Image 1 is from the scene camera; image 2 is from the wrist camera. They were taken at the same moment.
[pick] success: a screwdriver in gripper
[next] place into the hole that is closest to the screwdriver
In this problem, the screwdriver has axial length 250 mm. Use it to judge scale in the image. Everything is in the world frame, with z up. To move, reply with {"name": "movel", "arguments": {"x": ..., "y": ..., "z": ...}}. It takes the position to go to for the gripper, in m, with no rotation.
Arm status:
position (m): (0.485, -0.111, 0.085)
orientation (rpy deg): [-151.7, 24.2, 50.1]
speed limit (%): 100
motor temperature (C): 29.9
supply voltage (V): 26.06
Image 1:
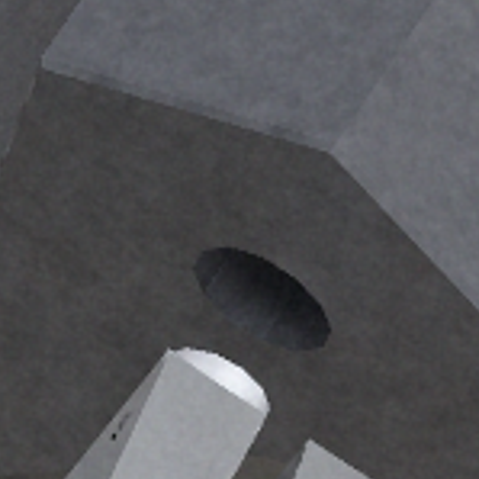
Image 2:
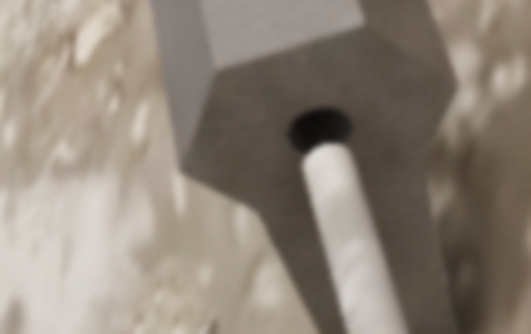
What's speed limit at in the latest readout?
100%
